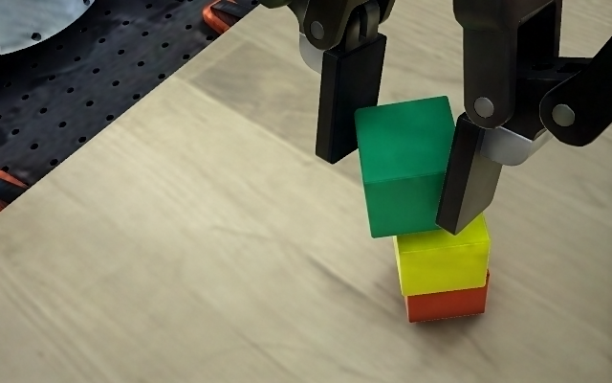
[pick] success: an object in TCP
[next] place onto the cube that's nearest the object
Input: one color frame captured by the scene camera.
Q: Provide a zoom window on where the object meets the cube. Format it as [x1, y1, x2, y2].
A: [310, 70, 550, 310]
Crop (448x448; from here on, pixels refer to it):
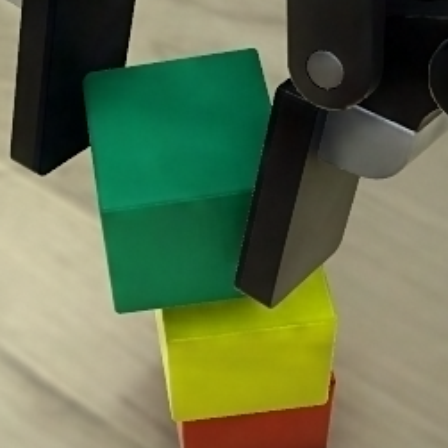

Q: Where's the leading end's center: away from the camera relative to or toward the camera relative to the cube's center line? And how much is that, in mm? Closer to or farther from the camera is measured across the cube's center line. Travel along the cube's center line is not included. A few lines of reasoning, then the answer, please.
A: Leading end at (188,235), cube at (236,258)
Gap along the axis ≈ 3.0 mm
Pushed straight on, it lands at (188,245)
Its miss has a component of 14.1 px away from the camera
Scale that way ≈ 4.64 px/mm
Offset = 14.1 / 4.64 = 3.0 mm
=> Away, 3.0 mm

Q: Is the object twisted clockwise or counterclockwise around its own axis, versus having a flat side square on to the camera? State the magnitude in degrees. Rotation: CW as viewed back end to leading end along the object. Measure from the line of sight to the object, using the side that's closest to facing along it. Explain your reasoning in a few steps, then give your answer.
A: Across its leading end, its midline runs from (105,246) to (271,223)
Square to the camera, that would run from (105,240) to (272,230)
So it's rolled about 5° counterclockwise
=> Counterclockwise, 5°

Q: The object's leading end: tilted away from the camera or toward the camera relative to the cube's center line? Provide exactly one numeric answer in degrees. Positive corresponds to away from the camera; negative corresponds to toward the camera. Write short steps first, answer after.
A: If it were straight, the object would be seen about 36° from end-on
It's seen about 36° from end-on
Its back end leans 36 - 36 = 0°
=> 0

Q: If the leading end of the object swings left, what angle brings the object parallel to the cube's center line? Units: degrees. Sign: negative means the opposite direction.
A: 1

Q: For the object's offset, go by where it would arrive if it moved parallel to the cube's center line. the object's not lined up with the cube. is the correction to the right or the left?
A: to the right

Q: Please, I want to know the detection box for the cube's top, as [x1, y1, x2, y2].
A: [143, 180, 339, 342]

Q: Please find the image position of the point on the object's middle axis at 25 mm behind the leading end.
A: (182,142)

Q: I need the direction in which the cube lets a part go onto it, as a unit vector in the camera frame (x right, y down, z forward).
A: [0.15, 0.60, 0.79]

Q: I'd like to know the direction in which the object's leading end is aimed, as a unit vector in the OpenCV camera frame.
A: [0.16, 0.59, 0.79]

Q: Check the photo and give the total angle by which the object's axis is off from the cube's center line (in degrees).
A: 1°
